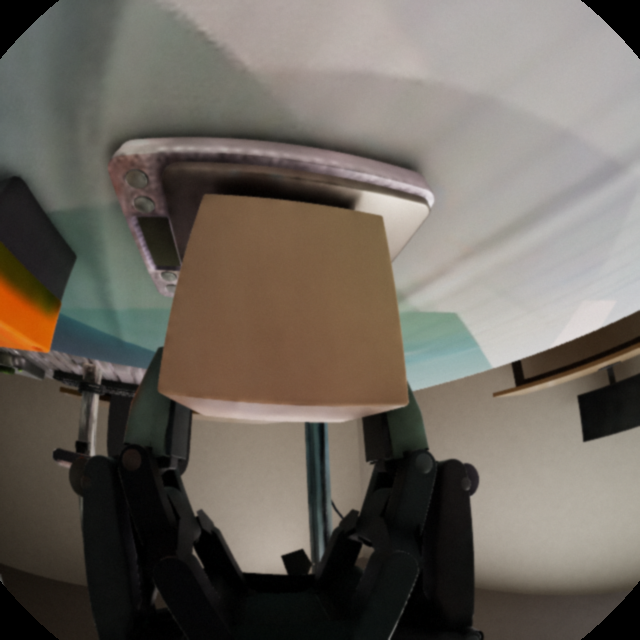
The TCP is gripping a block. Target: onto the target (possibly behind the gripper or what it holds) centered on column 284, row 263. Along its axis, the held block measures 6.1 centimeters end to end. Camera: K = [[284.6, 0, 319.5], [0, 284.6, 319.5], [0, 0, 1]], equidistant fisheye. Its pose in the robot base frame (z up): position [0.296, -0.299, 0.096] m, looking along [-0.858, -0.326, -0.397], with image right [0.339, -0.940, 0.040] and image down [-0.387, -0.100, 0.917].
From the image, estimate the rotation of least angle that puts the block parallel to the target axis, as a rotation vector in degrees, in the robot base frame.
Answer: [1, 0, 0]

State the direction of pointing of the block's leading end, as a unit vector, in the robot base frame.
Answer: [0.01, -0.03, -1.00]

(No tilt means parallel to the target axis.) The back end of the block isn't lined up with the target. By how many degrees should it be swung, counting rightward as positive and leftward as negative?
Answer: +2°

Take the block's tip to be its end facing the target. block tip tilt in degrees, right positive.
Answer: 2

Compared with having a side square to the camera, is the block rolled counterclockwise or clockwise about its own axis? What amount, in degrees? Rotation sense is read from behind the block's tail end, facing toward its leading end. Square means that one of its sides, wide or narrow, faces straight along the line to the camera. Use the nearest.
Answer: Clockwise, 4°

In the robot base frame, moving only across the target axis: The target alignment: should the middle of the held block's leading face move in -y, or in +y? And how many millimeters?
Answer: -y, 4 mm

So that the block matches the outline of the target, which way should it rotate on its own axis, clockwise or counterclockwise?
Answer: Clockwise

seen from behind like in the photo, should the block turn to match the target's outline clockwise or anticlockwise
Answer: clockwise

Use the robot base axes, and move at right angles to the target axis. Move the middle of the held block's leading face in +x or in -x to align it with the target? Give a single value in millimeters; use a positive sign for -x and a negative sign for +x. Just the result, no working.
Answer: 17

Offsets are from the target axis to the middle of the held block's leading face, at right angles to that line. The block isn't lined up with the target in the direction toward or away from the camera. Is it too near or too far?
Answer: Too near

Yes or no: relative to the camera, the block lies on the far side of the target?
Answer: No
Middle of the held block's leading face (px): (285, 255)
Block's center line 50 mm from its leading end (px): (279, 382)
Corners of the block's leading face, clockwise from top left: (203, 192), (384, 214), (337, 297), (218, 287)
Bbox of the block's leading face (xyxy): [203, 192, 384, 297]
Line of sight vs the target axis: 55°
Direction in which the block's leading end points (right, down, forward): [-0.01, -0.92, 0.40]
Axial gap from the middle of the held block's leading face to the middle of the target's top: 8 mm
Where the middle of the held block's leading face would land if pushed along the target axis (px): (285, 239)
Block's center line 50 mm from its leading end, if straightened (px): (283, 382)
